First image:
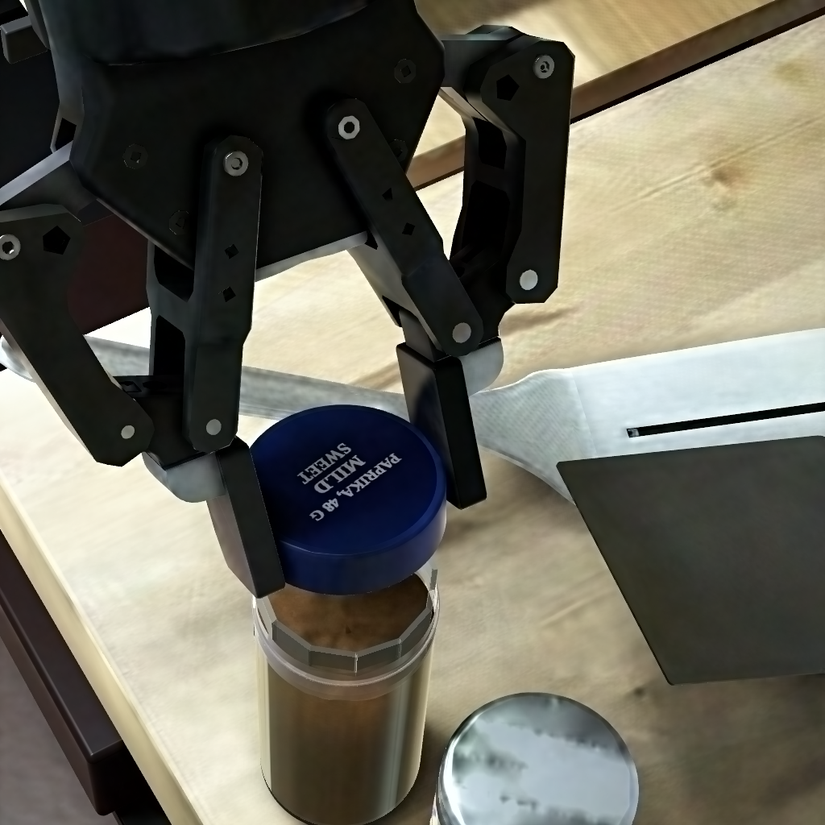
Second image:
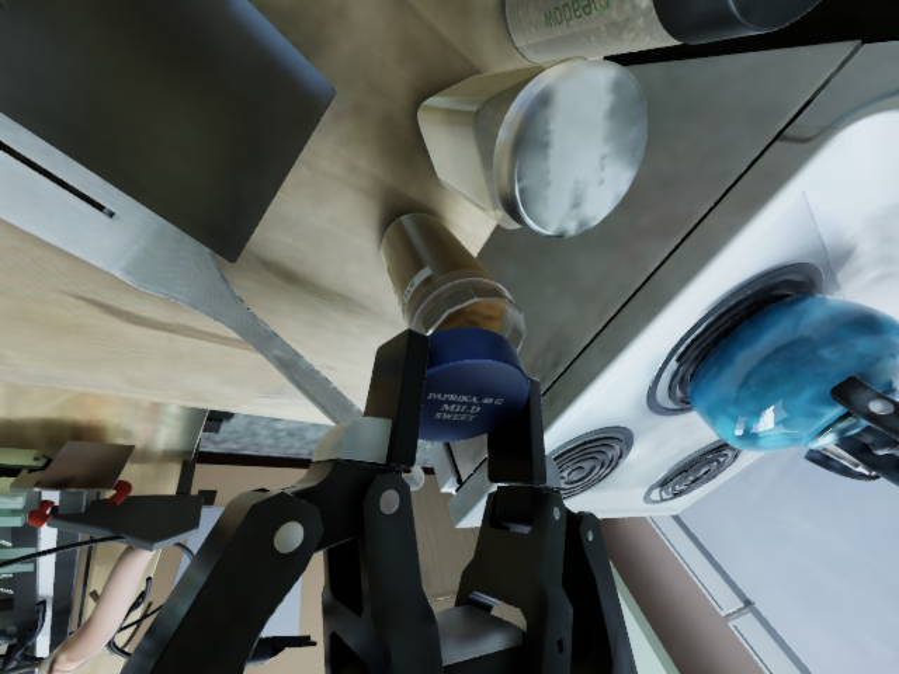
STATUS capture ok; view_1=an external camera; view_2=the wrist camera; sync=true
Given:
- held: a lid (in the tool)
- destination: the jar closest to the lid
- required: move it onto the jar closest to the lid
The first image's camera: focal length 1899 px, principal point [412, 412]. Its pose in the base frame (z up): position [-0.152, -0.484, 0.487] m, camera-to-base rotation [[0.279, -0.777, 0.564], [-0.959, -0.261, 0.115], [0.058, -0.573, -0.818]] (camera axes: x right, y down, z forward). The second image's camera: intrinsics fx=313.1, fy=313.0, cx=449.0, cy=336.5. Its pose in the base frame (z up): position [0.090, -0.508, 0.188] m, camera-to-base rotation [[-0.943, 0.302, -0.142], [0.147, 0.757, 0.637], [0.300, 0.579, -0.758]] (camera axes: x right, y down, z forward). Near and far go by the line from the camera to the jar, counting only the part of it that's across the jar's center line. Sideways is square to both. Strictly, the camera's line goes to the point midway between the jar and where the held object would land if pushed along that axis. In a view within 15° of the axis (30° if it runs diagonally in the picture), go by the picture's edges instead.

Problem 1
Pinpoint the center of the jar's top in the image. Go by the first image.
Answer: [347, 576]
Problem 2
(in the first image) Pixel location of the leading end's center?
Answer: [343, 514]
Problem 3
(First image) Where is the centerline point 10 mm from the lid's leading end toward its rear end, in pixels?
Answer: [343, 486]
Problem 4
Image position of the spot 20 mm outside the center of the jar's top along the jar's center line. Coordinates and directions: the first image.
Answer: [350, 531]
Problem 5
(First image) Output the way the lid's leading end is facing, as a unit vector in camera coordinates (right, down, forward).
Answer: [-0.02, 0.70, 0.72]
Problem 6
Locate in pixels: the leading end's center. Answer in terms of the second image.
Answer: [454, 376]
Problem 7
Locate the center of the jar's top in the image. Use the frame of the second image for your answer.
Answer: [475, 345]
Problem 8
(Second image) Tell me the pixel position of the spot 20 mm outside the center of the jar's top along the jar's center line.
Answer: [497, 381]
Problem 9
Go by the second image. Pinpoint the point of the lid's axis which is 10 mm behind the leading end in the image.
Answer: [459, 398]
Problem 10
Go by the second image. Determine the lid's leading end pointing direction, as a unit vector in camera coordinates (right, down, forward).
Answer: [-0.17, -0.68, 0.72]
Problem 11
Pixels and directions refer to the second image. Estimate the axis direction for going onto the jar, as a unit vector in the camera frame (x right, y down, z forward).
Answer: [-0.30, -0.58, 0.76]
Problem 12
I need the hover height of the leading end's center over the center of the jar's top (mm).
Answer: 6.9
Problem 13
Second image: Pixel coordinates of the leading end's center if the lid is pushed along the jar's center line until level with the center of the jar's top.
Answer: [449, 364]
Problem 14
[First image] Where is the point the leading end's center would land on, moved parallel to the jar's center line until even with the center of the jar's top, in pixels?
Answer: [342, 530]
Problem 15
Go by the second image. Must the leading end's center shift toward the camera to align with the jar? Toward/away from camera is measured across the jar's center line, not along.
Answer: Yes
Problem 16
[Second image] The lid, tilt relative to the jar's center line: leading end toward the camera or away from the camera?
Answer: Toward
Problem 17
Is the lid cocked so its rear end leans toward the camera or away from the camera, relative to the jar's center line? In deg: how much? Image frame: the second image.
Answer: 3° away
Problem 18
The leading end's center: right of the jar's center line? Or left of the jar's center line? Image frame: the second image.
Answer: Left
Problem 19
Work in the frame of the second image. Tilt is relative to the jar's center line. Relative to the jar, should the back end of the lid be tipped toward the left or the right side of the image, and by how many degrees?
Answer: Toward the right side, 9 degrees
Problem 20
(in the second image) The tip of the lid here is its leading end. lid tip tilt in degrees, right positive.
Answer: 9
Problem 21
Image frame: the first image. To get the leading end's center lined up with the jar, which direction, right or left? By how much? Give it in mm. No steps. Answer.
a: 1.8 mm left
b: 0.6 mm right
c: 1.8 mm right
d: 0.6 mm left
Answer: c
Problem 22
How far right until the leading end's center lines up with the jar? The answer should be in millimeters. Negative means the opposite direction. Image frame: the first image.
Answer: 1.8
